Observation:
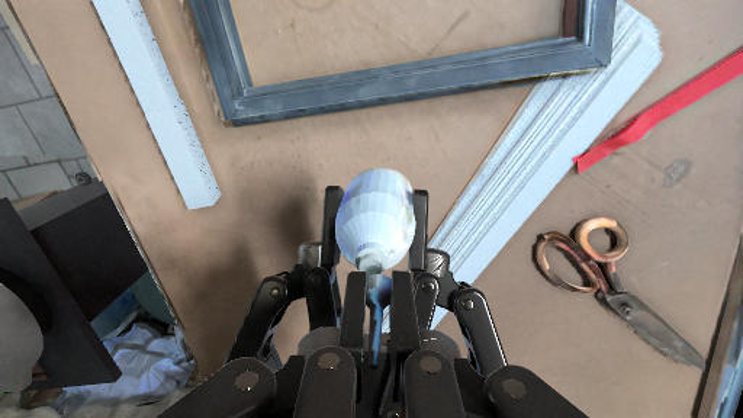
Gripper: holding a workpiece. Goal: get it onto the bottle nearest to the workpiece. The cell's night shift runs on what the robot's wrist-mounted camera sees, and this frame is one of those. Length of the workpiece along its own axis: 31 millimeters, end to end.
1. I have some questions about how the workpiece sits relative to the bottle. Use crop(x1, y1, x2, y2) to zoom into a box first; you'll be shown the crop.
crop(330, 250, 480, 400)
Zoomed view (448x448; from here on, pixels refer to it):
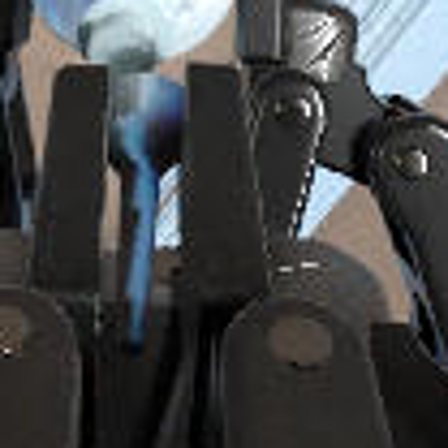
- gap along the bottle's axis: 7 mm

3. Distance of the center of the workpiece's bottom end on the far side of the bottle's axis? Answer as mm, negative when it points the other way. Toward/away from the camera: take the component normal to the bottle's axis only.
3

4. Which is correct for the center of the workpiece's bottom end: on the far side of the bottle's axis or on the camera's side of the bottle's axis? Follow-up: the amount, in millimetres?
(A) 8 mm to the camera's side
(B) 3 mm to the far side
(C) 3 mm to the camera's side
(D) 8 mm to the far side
B
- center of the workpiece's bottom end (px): [144, 109]
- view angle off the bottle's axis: 34°
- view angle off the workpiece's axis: 48°
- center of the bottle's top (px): [122, 54]

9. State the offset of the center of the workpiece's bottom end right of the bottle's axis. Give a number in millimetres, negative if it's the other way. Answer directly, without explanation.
3
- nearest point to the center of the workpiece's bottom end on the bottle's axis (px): [118, 86]
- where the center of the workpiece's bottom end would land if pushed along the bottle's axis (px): [146, 77]

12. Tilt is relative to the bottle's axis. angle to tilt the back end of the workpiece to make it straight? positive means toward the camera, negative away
+11°

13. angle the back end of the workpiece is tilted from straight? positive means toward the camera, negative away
-11°
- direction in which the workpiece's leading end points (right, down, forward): [0.07, -0.58, 0.81]
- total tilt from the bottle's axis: 11°
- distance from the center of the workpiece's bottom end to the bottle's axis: 5 mm
